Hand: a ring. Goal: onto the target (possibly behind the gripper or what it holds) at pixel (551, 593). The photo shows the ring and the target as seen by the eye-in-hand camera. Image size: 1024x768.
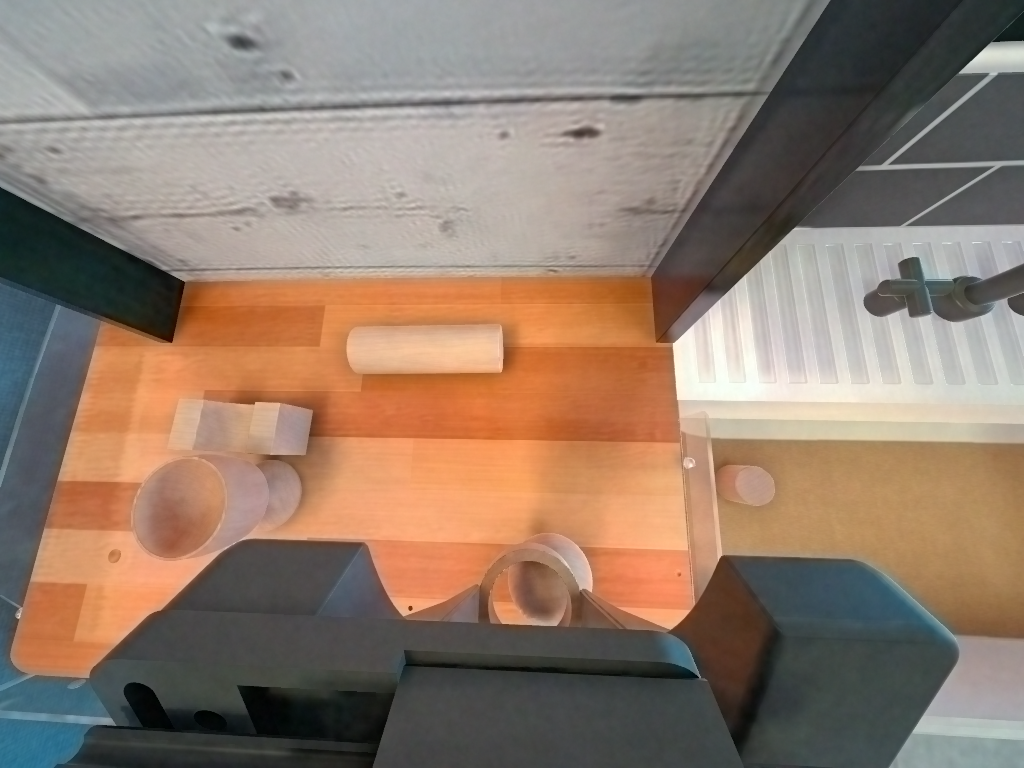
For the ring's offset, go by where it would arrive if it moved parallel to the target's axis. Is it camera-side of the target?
Yes.

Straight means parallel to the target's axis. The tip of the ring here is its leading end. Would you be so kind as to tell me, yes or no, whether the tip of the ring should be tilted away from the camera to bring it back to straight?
No

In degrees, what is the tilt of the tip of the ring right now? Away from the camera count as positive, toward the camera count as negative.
+4°
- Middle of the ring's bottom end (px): (529, 594)
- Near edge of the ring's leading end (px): (526, 542)
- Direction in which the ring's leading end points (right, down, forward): [0.04, 0.27, 0.96]
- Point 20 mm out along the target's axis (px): (554, 613)
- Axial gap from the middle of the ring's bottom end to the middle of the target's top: 3 mm
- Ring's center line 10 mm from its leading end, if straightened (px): (529, 603)
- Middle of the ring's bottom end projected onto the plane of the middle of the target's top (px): (529, 591)
